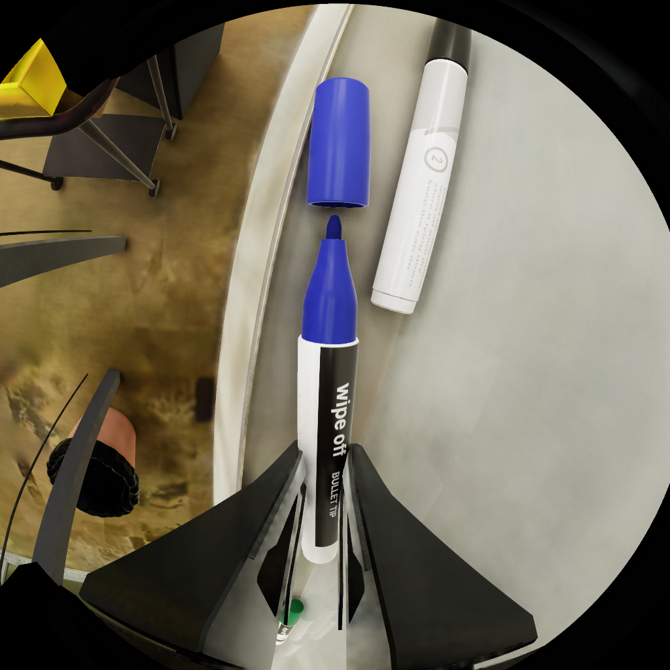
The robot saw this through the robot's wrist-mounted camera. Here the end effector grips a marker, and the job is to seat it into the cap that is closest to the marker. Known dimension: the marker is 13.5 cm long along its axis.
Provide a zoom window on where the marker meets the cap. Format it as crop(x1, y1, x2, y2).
crop(250, 160, 390, 300)
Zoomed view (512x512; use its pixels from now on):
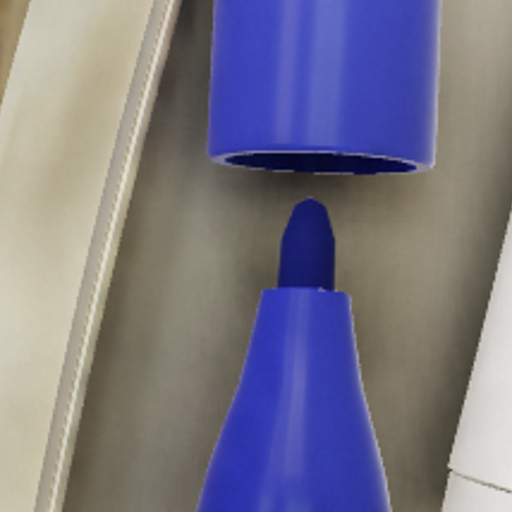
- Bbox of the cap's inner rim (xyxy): [224, 152, 416, 172]
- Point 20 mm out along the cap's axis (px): (310, 407)
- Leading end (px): (310, 195)
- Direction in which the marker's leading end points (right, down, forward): [0.05, -0.97, -0.23]

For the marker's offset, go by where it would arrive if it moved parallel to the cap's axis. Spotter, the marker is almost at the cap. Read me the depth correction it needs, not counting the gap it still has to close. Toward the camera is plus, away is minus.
-5.1 mm

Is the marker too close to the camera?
Yes.

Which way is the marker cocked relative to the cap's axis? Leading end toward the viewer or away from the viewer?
Away
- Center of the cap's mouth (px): (320, 162)
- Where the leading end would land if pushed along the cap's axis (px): (312, 156)
